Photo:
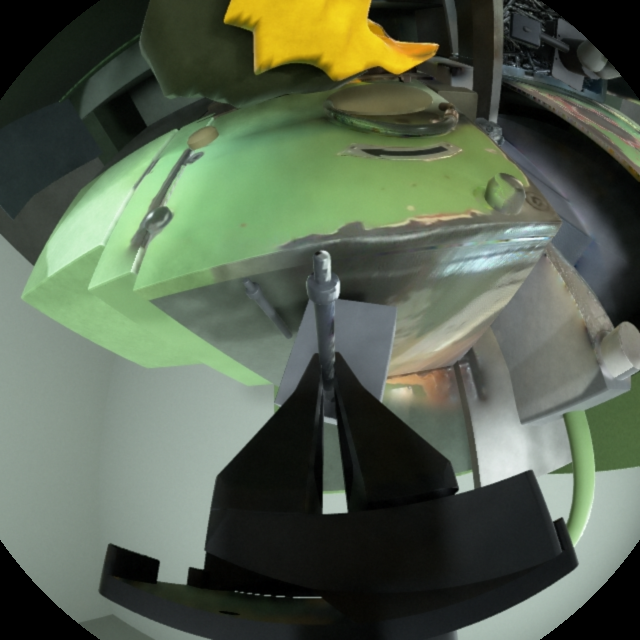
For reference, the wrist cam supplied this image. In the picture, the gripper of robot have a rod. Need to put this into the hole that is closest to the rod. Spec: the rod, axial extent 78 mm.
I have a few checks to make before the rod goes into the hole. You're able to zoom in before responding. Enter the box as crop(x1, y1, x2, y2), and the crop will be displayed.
crop(280, 340, 380, 440)
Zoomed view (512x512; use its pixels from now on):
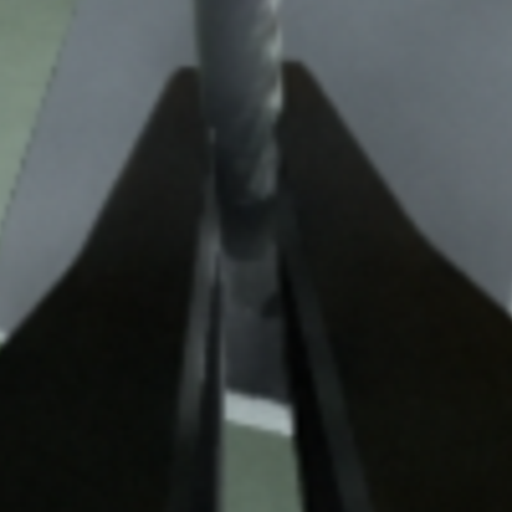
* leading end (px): [247, 235]
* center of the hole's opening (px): [267, 280]
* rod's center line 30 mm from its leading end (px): [239, 79]
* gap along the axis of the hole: 8.1 mm
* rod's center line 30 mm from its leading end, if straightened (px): [173, 127]
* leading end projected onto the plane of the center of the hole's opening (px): [262, 256]
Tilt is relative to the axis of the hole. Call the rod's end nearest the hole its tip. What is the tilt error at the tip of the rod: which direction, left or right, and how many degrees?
Left, 9°
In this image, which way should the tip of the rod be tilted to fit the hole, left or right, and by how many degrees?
Right, 9 degrees
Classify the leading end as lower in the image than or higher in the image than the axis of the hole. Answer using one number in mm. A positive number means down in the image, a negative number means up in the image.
-2.4
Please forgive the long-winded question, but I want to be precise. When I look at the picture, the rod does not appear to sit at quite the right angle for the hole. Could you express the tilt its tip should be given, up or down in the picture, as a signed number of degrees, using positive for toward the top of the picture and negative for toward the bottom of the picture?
+7°
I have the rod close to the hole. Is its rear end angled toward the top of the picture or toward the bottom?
Top
